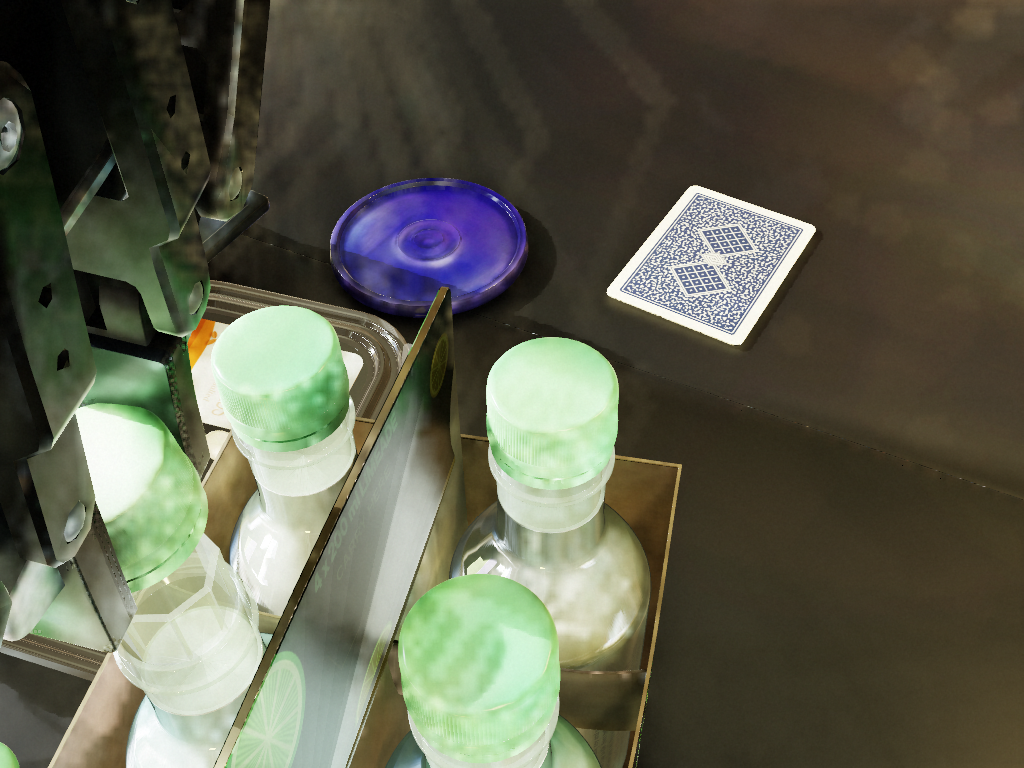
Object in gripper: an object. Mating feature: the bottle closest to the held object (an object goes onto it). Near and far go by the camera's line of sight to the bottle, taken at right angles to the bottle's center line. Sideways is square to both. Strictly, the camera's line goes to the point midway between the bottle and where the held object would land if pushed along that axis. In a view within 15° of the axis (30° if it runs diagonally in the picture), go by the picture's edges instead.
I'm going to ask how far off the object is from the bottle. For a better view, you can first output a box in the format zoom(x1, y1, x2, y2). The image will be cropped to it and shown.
zoom(0, 390, 280, 670)
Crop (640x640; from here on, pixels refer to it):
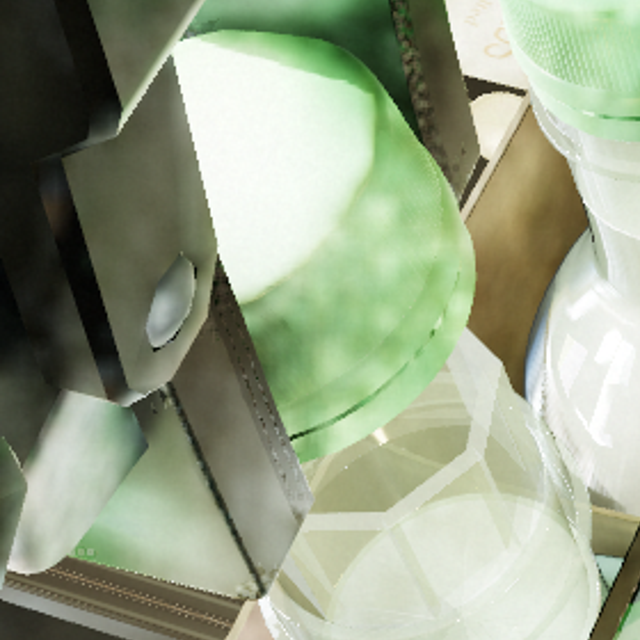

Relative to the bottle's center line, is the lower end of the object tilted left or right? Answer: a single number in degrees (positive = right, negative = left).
+6.1

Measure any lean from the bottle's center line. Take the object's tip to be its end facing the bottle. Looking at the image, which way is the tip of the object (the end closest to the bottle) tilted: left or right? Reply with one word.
right

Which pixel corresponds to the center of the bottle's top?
(362, 413)

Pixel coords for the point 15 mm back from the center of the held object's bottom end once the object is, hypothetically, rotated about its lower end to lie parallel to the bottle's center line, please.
(238, 184)

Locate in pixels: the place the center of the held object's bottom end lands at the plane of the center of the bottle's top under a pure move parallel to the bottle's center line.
(343, 392)

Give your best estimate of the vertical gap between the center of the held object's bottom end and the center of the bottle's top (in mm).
10.4 mm

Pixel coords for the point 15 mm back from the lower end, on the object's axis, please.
(214, 193)

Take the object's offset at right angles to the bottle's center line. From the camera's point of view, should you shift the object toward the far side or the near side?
The near side

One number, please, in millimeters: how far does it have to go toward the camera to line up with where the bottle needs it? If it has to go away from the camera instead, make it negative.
+2.5 mm

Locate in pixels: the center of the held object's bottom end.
(303, 312)
